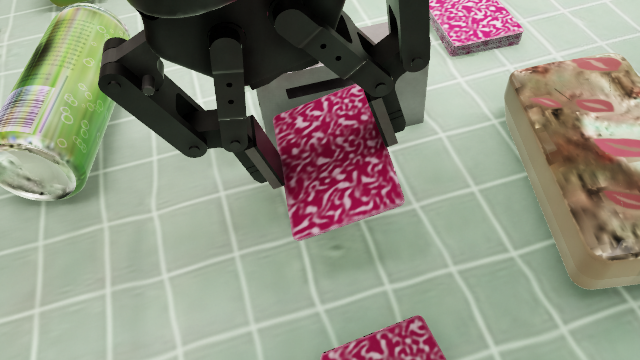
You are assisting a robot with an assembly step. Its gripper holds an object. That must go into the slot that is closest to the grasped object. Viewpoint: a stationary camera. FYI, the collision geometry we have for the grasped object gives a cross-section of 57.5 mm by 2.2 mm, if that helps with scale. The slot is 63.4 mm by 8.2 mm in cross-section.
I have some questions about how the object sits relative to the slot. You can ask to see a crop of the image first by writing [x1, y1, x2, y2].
[130, 10, 410, 290]
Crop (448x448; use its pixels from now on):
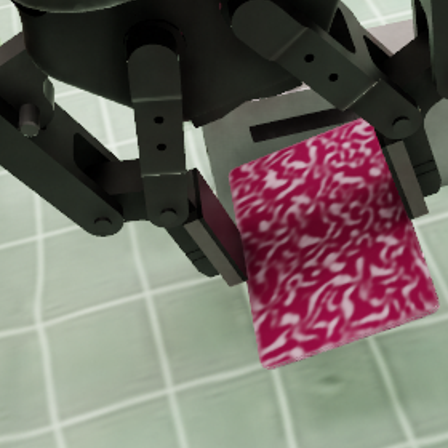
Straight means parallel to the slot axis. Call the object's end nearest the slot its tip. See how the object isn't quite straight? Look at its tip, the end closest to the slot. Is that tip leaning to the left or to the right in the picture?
Right
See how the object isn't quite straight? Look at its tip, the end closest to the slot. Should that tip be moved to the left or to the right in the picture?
Left
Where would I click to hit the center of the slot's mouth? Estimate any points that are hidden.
x=332, y=116
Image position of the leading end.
x=301, y=141
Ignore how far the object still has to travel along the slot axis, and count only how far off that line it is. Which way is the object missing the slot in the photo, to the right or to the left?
It's missing it to the left.
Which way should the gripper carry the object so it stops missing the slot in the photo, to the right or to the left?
It should carry it to the right.
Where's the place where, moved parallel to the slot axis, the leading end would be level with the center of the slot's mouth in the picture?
x=293, y=120
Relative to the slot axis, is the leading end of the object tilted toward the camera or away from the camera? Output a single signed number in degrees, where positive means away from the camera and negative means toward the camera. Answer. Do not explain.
-1
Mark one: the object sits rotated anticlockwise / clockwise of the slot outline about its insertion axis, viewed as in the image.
anticlockwise
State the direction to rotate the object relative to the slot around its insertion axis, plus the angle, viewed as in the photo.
clockwise, 15°
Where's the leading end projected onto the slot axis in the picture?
x=341, y=138
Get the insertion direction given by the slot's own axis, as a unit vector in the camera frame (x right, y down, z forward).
[-0.24, -0.73, 0.64]
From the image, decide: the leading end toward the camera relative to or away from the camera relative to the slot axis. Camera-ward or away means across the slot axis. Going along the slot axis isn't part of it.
Toward
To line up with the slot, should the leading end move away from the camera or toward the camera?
Away
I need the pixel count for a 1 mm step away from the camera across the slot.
2.0
